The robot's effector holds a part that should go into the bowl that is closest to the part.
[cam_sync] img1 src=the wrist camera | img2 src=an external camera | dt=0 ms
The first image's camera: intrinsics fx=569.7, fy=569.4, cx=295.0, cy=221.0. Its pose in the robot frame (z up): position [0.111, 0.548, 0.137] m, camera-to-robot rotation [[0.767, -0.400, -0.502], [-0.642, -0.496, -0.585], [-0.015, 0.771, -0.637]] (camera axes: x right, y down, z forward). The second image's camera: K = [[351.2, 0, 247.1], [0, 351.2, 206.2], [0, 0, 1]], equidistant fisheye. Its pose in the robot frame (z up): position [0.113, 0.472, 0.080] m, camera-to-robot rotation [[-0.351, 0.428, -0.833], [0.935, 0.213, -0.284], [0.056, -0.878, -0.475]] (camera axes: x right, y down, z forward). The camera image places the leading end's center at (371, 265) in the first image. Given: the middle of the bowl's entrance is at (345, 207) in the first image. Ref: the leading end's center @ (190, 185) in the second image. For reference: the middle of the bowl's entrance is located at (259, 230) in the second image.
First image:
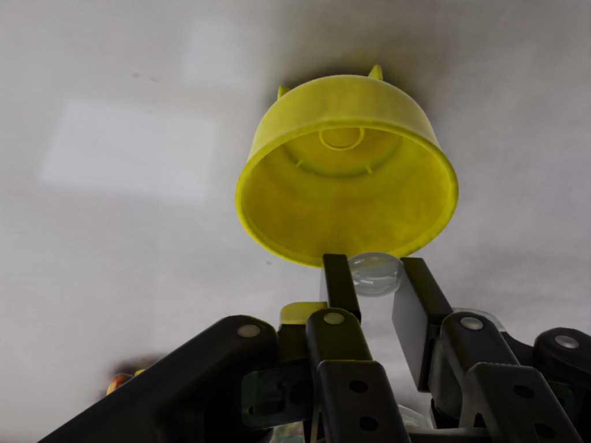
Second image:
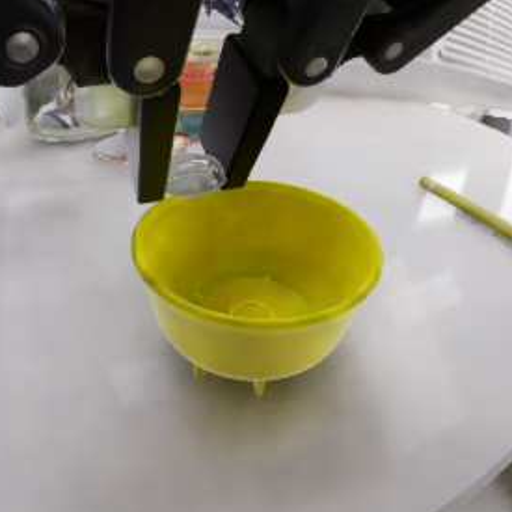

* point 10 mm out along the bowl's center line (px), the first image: (347, 237)
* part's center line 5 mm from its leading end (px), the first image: (372, 280)
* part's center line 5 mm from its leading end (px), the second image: (189, 167)
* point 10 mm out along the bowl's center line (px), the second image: (262, 192)
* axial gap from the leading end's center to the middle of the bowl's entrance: 4.1 mm
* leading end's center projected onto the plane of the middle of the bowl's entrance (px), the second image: (190, 199)
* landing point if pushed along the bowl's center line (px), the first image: (370, 254)

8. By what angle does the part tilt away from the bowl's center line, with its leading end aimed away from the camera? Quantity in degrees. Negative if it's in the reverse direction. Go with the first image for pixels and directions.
-3.2

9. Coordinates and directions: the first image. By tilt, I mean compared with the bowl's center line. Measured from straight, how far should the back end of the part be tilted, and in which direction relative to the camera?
3.2°, toward the camera

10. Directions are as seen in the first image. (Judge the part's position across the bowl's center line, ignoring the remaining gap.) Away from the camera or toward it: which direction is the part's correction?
Toward the camera.

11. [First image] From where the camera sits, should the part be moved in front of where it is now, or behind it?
in front

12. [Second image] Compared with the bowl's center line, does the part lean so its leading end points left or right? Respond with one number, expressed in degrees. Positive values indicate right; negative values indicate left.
1.2
